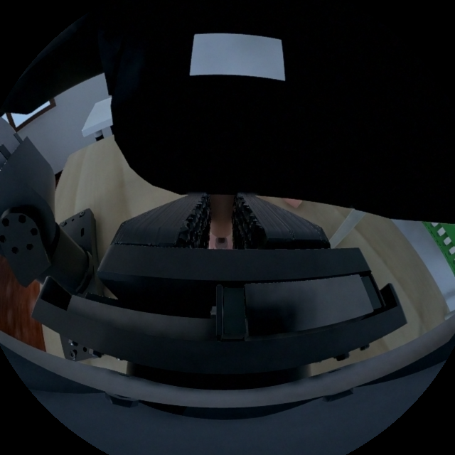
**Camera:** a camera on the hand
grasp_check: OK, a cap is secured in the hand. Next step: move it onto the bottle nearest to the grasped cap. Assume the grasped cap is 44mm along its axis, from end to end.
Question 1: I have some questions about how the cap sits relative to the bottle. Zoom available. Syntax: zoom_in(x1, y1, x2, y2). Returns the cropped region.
zoom_in(170, 180, 270, 280)
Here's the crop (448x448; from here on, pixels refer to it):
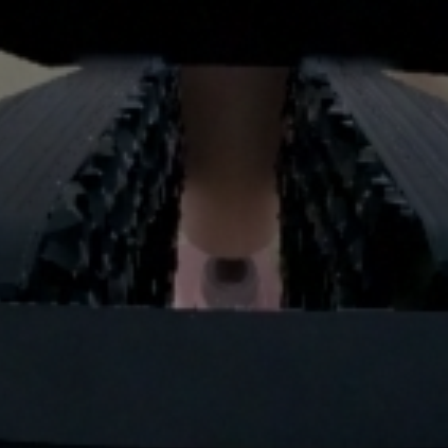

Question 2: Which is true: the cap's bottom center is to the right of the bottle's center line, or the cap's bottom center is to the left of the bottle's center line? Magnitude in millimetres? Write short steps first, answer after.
Bottom at (230, 215), bottle at (230, 269)
Gap along the axis ≈ 20.6 mm
Pushed straight on, it lands at (228, 280)
Its miss has a component of 1.9 px to the left
Scale that way ≈ 5.29 px/mm
Offset = 1.9 / 5.29 = 0.4 mm
Answer: 0.4 mm left

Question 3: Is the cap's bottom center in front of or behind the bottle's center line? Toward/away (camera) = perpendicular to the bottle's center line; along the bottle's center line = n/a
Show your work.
Bottom at (230, 215), bottle at (230, 269)
Gap along the axis ≈ 20.6 mm
Pushed straight on, it lands at (228, 280)
Its miss has a component of 10.7 px toward the viewer
Scale that way ≈ 4.47 px/mm
Offset = 10.7 / 4.47 = 2.4 mm
Answer: In front

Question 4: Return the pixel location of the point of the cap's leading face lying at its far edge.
(231, 174)

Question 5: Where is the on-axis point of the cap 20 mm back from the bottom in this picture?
(231, 135)

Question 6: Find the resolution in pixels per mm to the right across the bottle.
5.3

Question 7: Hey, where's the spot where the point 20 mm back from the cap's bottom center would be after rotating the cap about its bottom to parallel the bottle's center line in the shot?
(233, 134)
